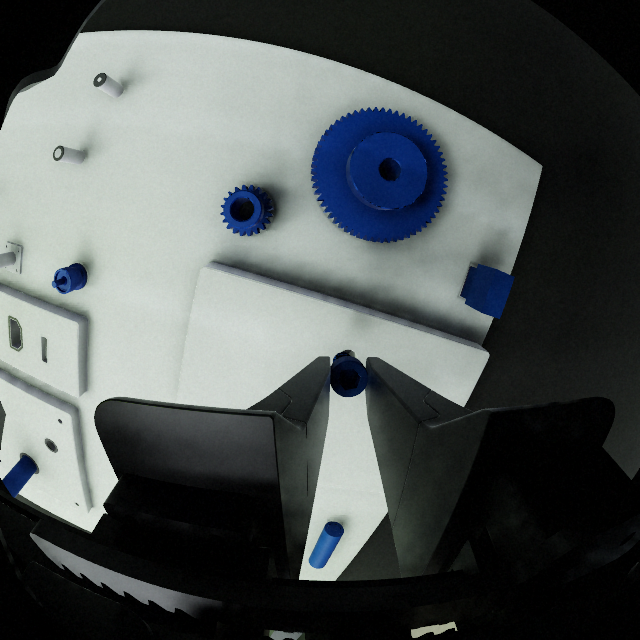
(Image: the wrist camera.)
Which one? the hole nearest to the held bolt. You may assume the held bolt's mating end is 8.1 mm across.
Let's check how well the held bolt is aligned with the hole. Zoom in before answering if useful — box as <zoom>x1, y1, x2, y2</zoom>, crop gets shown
<zoom>270, 310, 380, 420</zoom>
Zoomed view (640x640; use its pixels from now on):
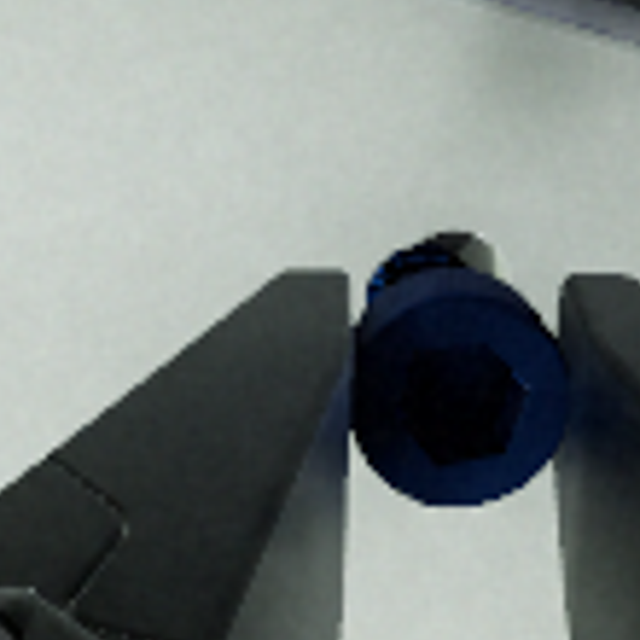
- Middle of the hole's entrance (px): [451, 283]
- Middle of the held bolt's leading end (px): [421, 299]
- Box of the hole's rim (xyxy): [395, 231, 506, 334]
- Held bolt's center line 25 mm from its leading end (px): [455, 388]
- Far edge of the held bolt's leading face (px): [440, 352]
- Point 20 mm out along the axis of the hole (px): [494, 400]
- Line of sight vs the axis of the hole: 26 deg
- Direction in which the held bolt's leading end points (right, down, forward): [-0.01, -0.08, 1.00]
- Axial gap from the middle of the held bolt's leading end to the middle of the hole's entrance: 15.8 mm
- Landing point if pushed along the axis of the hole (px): [393, 215]
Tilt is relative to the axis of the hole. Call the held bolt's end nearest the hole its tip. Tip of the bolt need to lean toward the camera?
Yes
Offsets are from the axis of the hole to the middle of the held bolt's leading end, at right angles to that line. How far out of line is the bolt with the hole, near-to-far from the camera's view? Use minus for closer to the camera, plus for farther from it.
-7.3 mm
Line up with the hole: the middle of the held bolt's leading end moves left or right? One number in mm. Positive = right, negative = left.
2.5
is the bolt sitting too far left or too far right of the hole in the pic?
too far left
